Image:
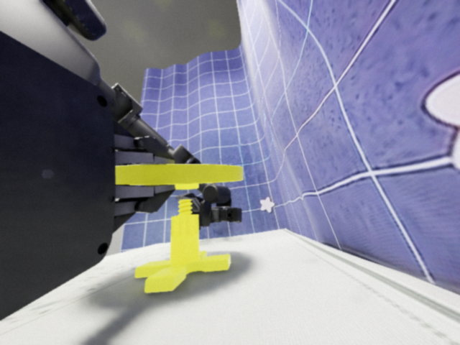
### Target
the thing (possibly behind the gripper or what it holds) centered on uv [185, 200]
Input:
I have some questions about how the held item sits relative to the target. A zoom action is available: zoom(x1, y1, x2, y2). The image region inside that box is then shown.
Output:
zoom(130, 140, 230, 240)
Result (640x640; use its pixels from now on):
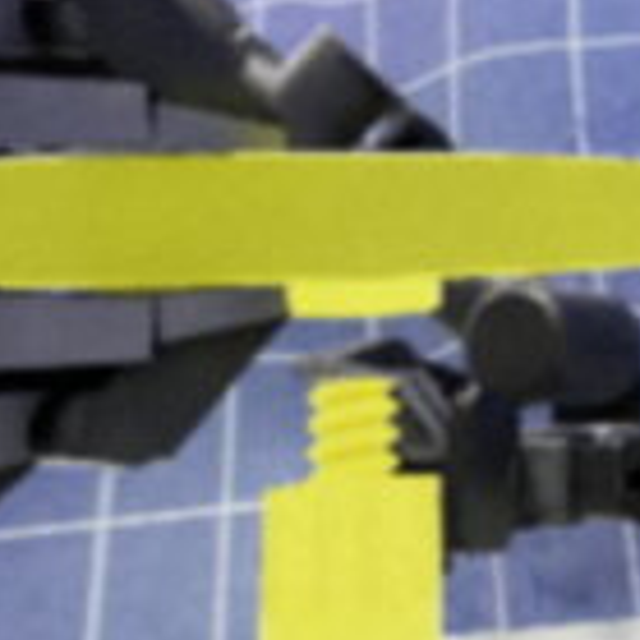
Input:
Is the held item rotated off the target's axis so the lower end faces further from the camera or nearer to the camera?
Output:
further
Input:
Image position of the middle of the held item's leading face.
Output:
(360, 309)
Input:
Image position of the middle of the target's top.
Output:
(353, 386)
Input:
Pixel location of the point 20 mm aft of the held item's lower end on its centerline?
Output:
(359, 234)
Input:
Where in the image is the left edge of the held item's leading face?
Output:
(276, 313)
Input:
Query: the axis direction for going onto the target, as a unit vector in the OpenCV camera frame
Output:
[0.11, 0.94, -0.33]
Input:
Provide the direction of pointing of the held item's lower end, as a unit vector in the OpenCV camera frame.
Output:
[0.02, 1.00, -0.02]
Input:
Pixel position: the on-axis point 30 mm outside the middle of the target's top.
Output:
(354, 273)
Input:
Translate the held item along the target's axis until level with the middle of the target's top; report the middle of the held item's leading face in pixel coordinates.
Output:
(360, 385)
